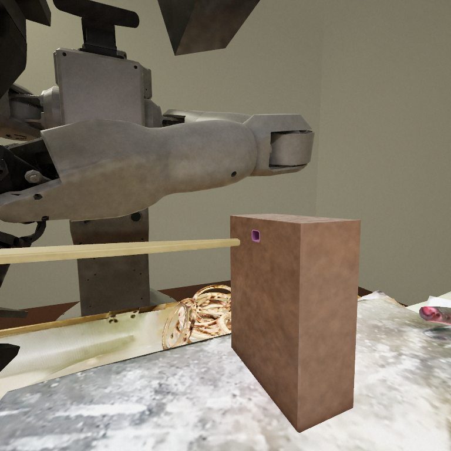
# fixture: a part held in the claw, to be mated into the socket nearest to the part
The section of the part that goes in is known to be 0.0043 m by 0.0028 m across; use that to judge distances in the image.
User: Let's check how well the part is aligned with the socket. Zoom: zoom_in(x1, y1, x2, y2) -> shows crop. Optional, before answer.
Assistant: zoom_in(180, 210, 290, 320)
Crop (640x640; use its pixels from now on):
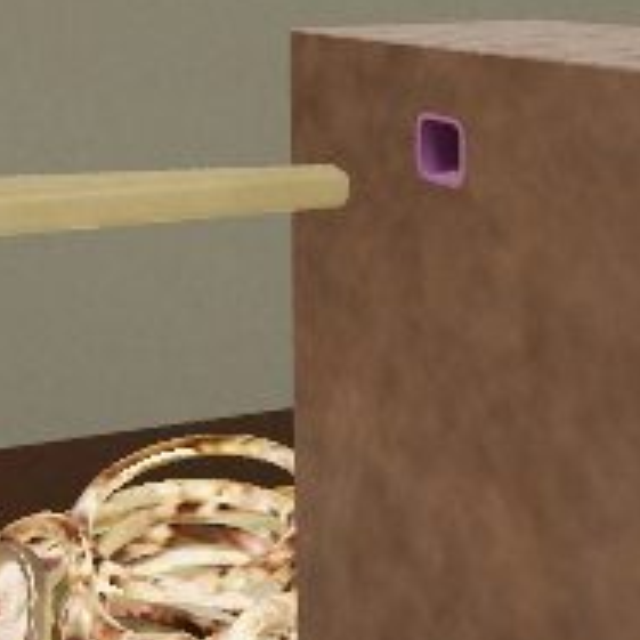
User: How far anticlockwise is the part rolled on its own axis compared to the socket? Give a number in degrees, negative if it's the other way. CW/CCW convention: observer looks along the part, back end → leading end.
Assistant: -7.0
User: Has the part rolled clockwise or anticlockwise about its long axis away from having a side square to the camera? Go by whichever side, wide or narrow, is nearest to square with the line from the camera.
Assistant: clockwise
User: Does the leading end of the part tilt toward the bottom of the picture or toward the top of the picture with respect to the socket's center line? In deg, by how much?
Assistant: down, 1.3 deg
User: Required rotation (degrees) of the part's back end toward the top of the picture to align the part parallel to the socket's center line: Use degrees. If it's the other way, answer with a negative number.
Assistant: -1.3
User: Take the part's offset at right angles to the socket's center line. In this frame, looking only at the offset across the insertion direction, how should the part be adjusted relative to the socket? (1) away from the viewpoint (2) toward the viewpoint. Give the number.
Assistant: 2
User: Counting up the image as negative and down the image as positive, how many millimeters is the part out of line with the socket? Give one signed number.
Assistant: +1.9 mm
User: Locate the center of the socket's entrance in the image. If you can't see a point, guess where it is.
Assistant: (439, 149)
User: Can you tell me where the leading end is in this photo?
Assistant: (341, 185)
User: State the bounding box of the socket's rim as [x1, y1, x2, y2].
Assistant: [419, 116, 460, 183]
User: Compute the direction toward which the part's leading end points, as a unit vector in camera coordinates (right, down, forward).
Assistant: [0.92, -0.03, 0.39]
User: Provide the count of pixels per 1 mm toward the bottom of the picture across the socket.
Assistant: 14.4
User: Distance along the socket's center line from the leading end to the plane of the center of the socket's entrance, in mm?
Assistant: 5.8 mm
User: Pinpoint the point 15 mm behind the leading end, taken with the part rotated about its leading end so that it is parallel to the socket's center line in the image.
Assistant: (138, 202)
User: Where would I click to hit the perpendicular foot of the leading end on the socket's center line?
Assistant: (365, 155)
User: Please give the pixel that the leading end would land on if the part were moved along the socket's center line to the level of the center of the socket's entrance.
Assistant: (413, 179)
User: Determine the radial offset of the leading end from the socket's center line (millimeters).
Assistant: 4.6 mm
